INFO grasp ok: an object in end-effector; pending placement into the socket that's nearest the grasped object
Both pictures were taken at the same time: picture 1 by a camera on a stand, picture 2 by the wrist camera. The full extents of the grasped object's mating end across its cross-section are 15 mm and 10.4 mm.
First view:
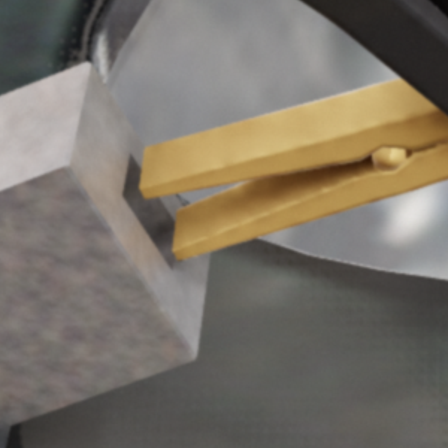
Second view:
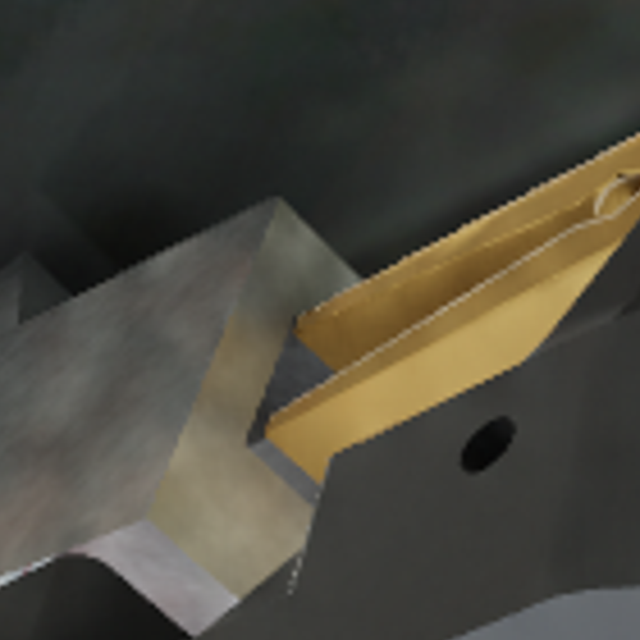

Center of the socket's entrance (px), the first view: [151, 212]
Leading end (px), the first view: [161, 204]
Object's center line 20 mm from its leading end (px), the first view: [282, 169]
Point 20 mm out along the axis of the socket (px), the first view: [267, 168]
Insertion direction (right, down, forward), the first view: [-0.91, 0.32, 0.25]
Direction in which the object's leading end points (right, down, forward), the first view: [-0.95, 0.26, 0.18]
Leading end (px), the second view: [321, 410]
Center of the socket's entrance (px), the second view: [311, 418]
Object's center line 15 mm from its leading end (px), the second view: [449, 344]
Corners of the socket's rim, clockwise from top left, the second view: [295, 314], [375, 393], [329, 523], [244, 444]
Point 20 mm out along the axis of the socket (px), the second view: [480, 347]
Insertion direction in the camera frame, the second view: [-0.80, 0.36, 0.49]
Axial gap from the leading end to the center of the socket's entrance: 1.8 mm
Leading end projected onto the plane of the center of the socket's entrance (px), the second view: [306, 416]
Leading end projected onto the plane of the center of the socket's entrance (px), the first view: [150, 208]
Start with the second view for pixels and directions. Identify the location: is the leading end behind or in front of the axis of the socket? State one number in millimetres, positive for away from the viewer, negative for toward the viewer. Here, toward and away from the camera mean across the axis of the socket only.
-0.6
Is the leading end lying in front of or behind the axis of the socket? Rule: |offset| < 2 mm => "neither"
neither
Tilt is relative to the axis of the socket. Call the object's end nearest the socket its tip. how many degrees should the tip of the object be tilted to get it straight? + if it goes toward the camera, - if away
-4°
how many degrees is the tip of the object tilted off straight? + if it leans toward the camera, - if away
+4°
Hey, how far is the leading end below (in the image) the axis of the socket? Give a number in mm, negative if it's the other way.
-0.3
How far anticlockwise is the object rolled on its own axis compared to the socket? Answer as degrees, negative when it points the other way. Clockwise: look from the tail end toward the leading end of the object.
1
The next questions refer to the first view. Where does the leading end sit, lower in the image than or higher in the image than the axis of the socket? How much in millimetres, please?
0.6 mm higher
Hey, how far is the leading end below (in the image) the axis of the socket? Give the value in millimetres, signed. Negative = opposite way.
-0.6
